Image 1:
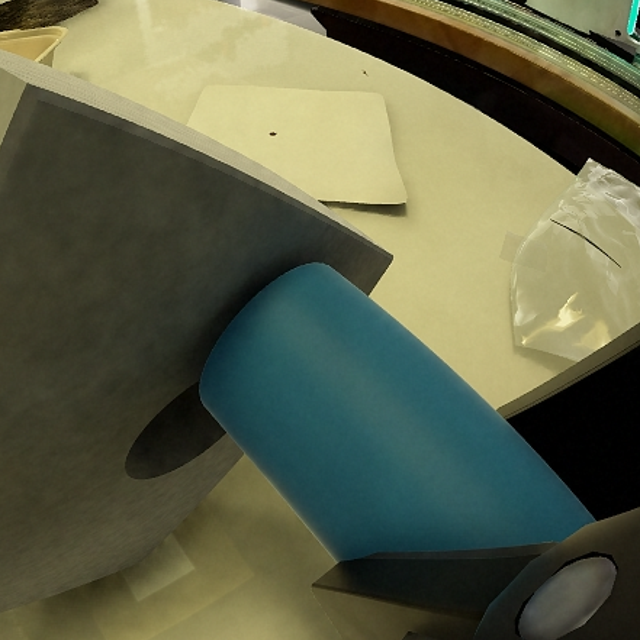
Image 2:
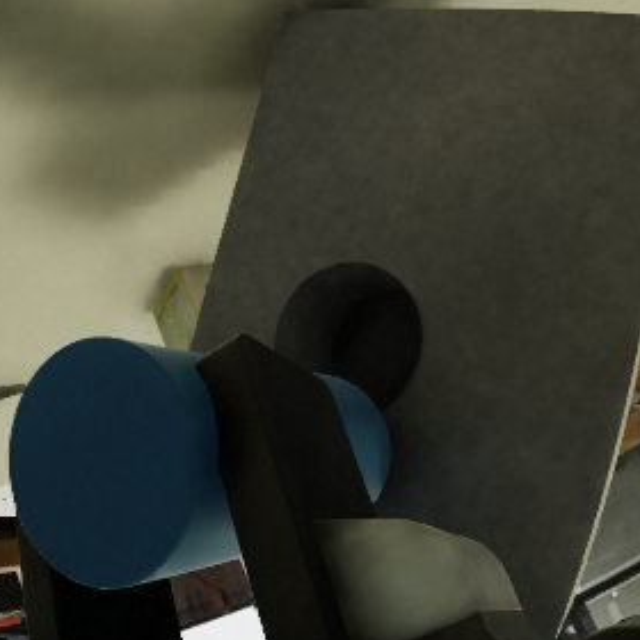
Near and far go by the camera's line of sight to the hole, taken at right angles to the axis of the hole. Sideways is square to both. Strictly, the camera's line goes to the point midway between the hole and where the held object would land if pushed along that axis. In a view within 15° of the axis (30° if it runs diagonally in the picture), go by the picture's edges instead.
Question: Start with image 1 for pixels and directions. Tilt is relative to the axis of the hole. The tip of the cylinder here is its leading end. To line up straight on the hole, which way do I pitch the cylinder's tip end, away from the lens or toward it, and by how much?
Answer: Toward the lens, 1.9°
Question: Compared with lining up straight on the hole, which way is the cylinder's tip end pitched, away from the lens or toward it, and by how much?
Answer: Away from the lens, 1.9°
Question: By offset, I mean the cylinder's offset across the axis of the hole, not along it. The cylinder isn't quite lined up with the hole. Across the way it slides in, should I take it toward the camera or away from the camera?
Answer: away
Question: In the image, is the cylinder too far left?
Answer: No
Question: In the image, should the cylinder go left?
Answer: Yes
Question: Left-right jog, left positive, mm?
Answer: 18 mm
